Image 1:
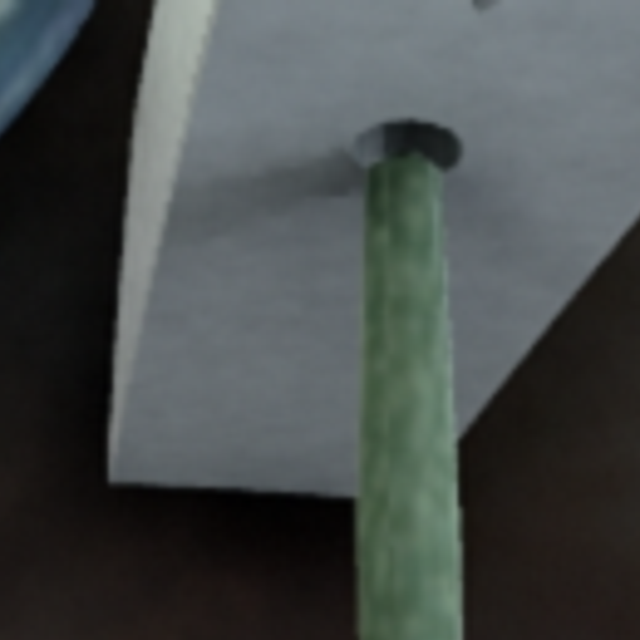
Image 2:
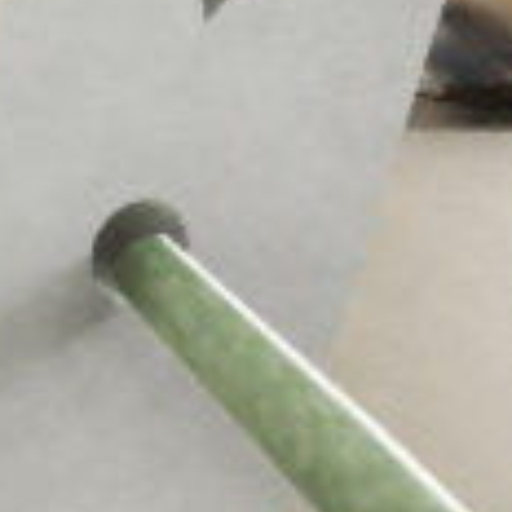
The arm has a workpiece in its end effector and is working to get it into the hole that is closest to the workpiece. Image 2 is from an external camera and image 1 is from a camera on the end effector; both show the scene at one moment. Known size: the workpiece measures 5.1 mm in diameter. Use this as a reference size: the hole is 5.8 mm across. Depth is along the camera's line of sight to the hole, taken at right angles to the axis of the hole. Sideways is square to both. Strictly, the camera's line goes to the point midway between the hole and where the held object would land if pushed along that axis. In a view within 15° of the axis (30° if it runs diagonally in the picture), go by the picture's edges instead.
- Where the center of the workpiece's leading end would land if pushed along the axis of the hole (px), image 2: [135, 257]
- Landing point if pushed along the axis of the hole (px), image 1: [402, 153]

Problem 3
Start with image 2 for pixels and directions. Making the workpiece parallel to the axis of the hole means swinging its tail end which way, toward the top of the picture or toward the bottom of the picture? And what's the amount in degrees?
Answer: Up, 7°

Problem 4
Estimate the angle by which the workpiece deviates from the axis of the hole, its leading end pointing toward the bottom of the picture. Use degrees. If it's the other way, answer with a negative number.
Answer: -7
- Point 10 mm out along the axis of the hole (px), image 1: [405, 306]

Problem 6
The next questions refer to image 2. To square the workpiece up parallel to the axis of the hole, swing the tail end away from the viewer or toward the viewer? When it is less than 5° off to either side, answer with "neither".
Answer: Toward

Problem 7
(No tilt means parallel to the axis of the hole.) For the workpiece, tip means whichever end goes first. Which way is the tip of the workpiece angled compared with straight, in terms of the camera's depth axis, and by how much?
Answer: Toward the camera, 7°
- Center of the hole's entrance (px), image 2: [139, 252]
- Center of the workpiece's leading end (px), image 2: [137, 259]
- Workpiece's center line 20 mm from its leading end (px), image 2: [329, 451]
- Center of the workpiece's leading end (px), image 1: [402, 157]
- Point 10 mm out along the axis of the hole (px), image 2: [230, 314]
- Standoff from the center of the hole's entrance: 0 mm
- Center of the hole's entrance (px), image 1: [407, 150]
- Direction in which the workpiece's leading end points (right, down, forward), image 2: [-0.39, -0.55, 0.74]
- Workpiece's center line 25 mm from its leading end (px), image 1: [409, 602]
